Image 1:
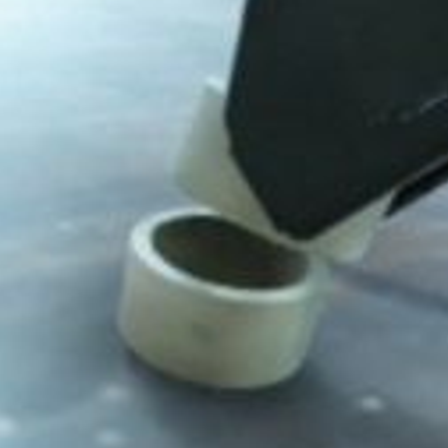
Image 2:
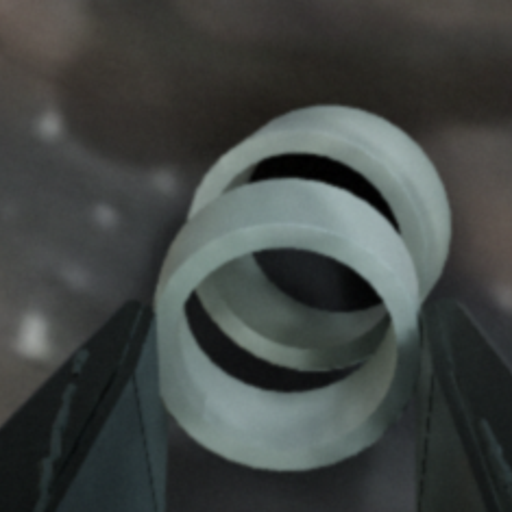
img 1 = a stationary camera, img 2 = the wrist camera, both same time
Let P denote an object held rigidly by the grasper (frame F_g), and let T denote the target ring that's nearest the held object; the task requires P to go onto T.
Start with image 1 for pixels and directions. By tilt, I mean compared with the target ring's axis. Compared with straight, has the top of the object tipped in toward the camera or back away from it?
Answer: It has tipped 11 degrees back away from the camera.
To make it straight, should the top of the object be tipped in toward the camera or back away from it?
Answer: It should be tipped 11 degrees in toward the camera.
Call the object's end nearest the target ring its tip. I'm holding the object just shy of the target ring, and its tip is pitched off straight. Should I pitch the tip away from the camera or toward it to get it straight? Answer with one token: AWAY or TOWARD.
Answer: AWAY
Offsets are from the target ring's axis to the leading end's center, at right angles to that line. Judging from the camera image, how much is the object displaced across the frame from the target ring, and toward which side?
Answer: 2.4 mm toward the right
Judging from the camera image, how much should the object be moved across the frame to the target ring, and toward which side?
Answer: 2.4 mm toward the left
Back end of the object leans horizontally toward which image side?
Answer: Right
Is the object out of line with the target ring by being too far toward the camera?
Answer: Yes
